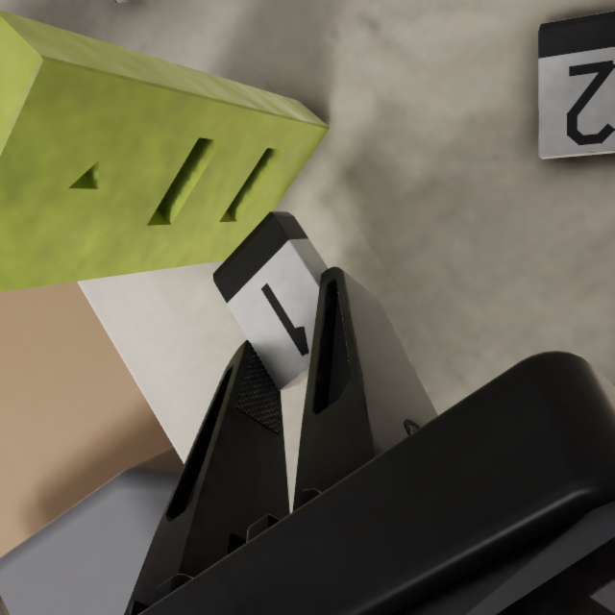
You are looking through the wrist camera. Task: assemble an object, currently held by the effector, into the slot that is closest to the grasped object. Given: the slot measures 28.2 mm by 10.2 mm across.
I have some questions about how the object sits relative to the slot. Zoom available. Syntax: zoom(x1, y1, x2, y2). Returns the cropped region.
zoom(30, 100, 390, 460)
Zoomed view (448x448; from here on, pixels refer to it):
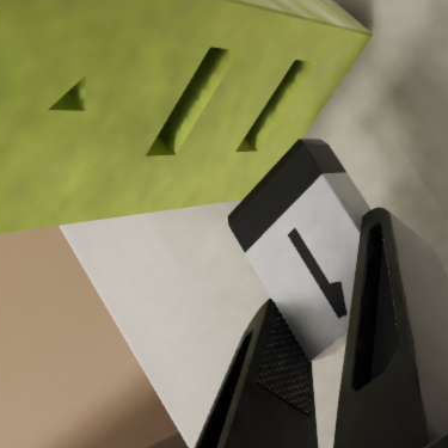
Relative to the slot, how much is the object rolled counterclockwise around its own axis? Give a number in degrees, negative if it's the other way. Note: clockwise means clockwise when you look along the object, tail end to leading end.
6
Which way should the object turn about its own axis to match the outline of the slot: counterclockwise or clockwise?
Clockwise
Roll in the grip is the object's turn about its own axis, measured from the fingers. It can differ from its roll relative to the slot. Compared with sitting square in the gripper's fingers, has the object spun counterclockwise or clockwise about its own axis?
Counterclockwise
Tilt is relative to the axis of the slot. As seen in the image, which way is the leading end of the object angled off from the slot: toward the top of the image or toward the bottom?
top
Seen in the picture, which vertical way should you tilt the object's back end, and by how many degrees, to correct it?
Up, 13°
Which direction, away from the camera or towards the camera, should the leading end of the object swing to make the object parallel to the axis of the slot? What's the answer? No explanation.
Towards
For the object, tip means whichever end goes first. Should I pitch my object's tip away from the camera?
No.
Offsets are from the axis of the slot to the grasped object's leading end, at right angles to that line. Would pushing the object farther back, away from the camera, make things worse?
No
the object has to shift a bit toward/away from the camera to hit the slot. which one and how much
away, 3.0 mm
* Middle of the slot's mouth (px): (191, 104)
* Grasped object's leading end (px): (272, 178)
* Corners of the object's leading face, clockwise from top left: (298, 136), (323, 136), (249, 215), (223, 217)
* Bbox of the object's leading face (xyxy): [223, 136, 323, 217]
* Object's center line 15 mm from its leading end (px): (310, 238)
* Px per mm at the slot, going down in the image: 4.7
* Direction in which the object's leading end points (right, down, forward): [-0.52, -0.82, 0.26]
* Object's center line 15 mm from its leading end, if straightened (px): (323, 228)
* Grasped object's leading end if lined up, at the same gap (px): (274, 183)
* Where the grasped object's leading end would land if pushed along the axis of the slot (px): (188, 97)
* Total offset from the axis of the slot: 3.0 mm
